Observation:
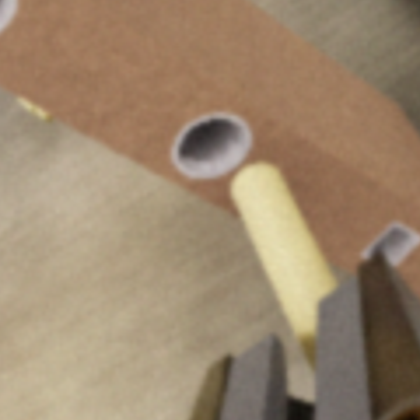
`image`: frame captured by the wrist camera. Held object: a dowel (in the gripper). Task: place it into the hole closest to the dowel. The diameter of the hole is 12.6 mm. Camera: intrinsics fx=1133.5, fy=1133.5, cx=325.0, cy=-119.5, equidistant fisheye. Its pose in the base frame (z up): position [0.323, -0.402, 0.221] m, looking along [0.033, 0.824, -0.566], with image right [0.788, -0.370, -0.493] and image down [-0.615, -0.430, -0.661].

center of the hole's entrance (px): [212, 146]
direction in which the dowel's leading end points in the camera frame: [-0.35, -0.43, 0.83]
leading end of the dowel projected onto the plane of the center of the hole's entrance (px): [241, 155]
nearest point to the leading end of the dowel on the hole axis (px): [225, 173]
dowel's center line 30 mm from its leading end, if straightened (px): [317, 299]
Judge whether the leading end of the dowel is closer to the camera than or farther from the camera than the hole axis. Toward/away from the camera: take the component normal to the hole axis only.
farther
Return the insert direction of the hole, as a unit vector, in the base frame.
[0.00, 1.00, 0.00]
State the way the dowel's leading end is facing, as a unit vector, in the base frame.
[0.02, 1.00, -0.01]
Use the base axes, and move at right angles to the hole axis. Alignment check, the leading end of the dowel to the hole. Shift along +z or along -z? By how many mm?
+z, 6.1 mm
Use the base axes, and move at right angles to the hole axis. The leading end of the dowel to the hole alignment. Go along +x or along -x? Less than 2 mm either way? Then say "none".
-x
